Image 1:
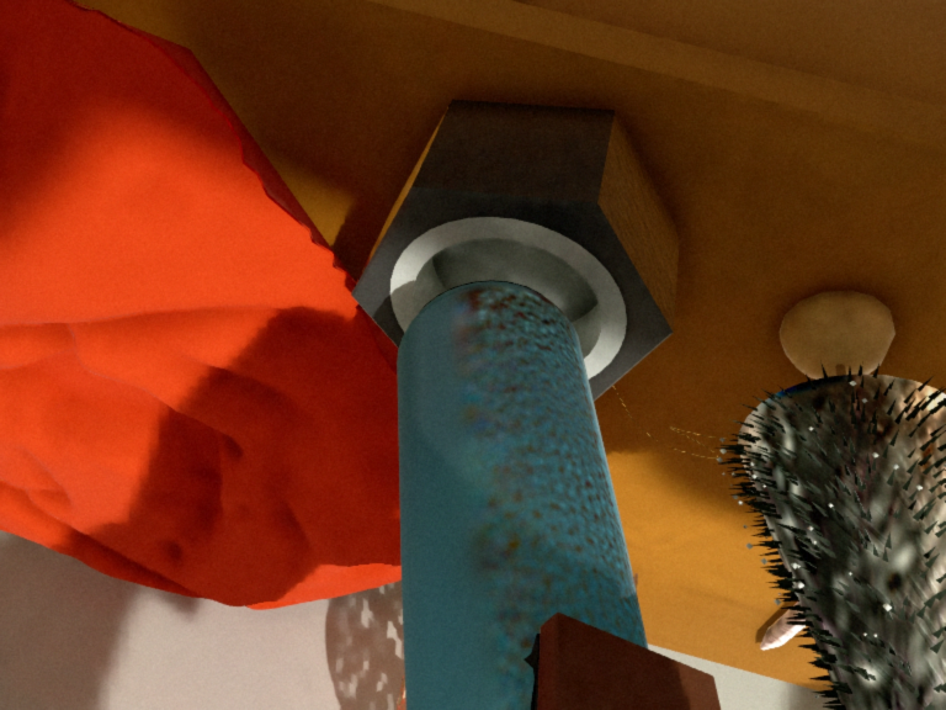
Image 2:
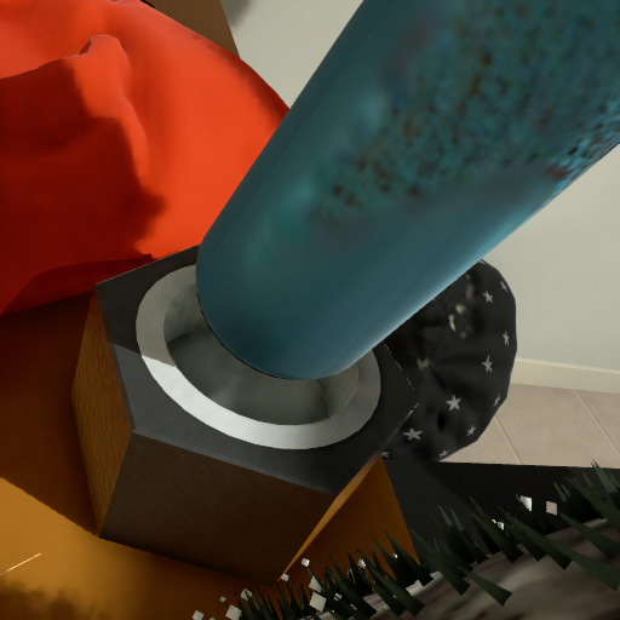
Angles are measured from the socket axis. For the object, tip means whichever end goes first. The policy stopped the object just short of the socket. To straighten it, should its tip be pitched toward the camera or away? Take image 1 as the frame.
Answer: Its tip should be pitched toward the camera.
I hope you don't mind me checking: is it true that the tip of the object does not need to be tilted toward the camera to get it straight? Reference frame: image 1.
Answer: No
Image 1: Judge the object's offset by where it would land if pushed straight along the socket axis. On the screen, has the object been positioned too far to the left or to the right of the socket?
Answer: It has been positioned too far to the left.
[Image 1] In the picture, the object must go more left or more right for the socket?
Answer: More right
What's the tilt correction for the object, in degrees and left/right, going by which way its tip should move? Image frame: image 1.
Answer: 16° right
